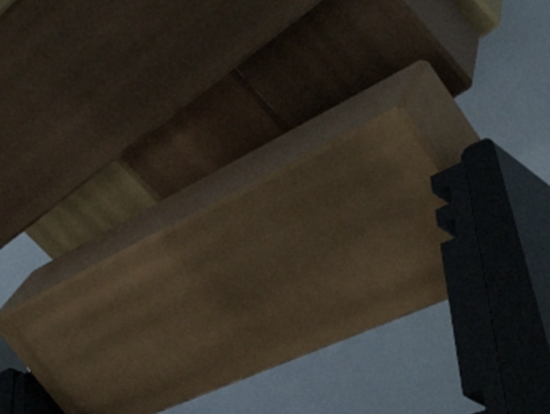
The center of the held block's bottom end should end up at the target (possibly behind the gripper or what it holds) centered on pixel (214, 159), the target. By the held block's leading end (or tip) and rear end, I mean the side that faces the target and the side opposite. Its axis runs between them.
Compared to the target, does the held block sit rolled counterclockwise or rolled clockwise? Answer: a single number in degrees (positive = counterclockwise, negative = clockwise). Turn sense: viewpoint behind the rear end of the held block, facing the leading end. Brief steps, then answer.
Across its leading end, its midline runs from (202, 177) to (301, 310)
Matched to the target, that would run from (197, 180) to (306, 307)
So it's rolled about 5° clockwise
Answer: -5
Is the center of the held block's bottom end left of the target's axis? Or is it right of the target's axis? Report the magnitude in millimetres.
Right, 8.8 mm
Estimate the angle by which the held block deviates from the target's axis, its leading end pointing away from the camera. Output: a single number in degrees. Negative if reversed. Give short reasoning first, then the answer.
If it were straight, the held block would be seen about 39° from end-on
It's seen about 38° from end-on
Its rear end leans 39 - 38 = 1° closer to the camera, so its leading end points farther from the camera
Answer: +1
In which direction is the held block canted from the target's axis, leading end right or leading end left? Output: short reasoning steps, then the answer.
Leading end at (252, 244)
10 mm back along its center line: (226, 287)
If it were straight, that would be at (234, 292)
The difference has a component of 9.2 px left
At about 8.28 px/mm, that's 9.2 / 8.28 = 1.1 mm
Its rear end leans asin(1.1 / 10) = 6° that way, so its leading end points right
Answer: Right
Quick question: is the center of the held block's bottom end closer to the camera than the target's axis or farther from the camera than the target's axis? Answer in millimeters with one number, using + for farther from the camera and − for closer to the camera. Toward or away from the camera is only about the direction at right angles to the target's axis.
+4.8
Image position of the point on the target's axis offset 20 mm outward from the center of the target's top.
(172, 248)
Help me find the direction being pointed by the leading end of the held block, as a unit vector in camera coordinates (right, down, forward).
[0.39, -0.50, 0.77]
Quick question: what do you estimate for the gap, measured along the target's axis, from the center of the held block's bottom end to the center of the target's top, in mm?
7.4 mm
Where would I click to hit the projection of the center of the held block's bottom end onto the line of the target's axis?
(200, 190)
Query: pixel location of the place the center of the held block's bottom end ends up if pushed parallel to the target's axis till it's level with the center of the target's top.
(264, 212)
